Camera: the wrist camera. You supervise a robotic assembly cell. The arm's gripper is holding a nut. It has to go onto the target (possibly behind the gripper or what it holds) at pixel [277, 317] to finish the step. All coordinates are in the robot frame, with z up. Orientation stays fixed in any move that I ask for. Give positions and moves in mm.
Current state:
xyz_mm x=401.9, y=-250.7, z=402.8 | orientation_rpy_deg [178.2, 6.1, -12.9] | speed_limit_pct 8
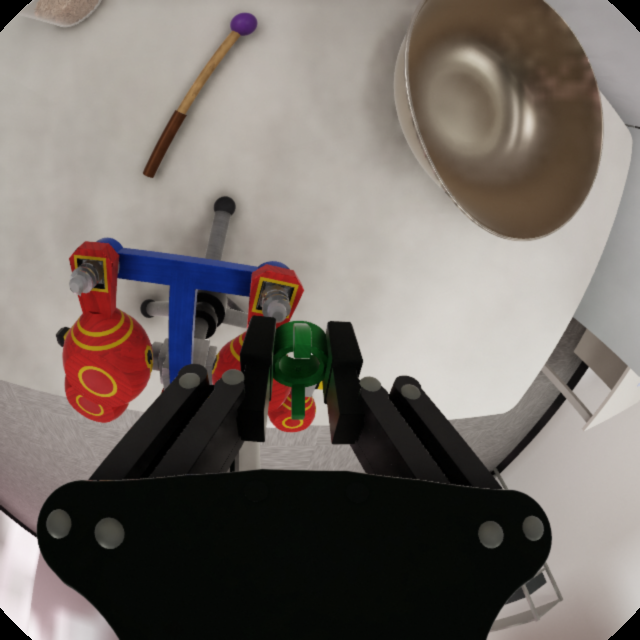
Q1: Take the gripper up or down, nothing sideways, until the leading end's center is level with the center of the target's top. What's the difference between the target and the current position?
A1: x=0.0, y=0.0, z=-18.8
